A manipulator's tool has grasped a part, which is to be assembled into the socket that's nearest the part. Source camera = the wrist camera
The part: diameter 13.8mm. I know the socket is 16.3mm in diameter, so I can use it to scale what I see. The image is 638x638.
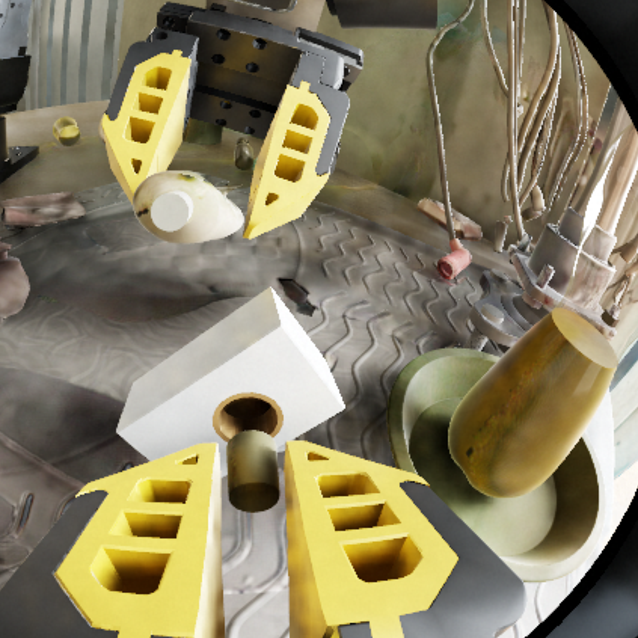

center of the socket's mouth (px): [248, 421]
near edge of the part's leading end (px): [249, 429]
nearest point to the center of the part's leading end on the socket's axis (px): [248, 431]
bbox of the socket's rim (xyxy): [218, 397, 277, 442]
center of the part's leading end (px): [251, 448]
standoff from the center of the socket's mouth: 4.2 mm
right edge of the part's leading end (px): [276, 446]
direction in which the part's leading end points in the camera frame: [-0.05, -0.43, 0.90]
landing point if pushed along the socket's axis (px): [250, 438]
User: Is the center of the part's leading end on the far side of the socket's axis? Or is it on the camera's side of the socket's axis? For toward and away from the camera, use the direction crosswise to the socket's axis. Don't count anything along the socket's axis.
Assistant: far side
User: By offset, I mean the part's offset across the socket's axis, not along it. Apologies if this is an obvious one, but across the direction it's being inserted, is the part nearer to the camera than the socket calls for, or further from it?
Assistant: further
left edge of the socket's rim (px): [217, 423]
